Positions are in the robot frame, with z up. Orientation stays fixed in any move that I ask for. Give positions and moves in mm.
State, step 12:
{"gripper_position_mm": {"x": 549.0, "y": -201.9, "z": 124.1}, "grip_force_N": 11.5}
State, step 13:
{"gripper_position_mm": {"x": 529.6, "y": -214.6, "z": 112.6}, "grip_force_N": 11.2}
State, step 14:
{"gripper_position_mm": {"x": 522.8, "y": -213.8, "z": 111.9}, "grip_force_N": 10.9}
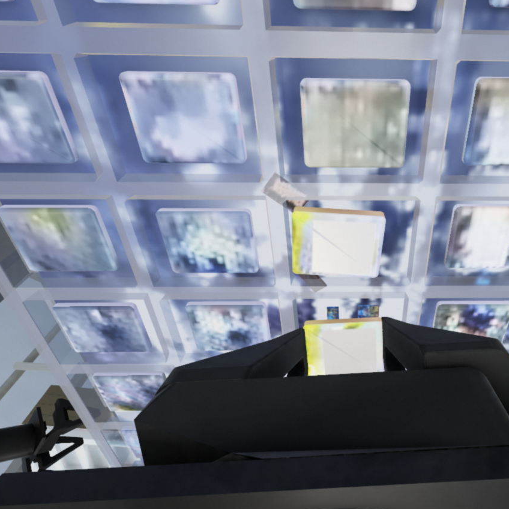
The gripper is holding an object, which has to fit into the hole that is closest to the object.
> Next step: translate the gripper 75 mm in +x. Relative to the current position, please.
{"x": 75.0, "y": 0.0, "z": 0.0}

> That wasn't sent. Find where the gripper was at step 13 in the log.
{"x": 529.6, "y": -214.6, "z": 112.6}

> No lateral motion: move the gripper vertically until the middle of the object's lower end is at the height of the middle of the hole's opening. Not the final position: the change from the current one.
{"x": 0.0, "y": 0.0, "z": -4.3}
